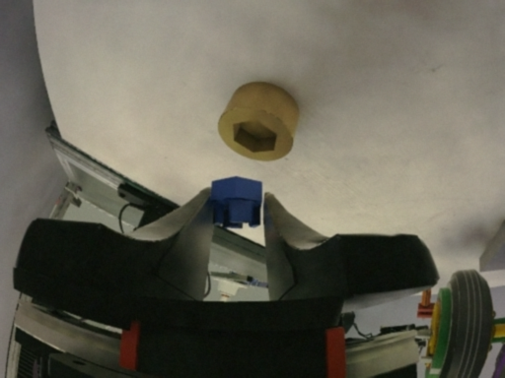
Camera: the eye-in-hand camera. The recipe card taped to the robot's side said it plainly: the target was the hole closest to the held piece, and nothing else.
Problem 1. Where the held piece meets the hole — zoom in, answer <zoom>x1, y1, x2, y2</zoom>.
<zoom>170, 60, 350, 240</zoom>
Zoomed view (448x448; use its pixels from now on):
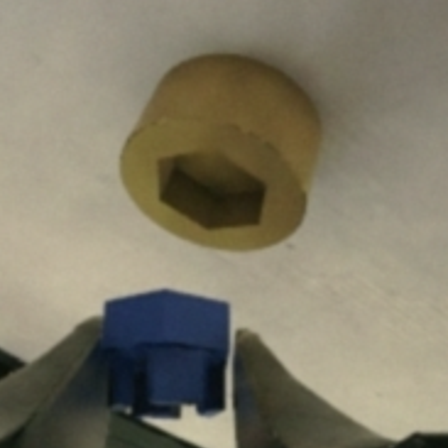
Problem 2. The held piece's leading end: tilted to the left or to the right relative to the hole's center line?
Left
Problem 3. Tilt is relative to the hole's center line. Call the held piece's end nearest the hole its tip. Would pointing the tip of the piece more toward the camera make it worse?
Yes
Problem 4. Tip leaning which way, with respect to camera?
Toward the camera.
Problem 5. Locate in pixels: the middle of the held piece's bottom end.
[168, 312]
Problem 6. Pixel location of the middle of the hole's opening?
[209, 192]
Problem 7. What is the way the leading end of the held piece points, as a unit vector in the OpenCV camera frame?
[0.01, -0.95, 0.31]
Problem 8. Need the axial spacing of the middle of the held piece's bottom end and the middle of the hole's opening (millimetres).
38 mm
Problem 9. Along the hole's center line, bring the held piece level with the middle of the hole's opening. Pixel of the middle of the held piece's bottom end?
[210, 198]
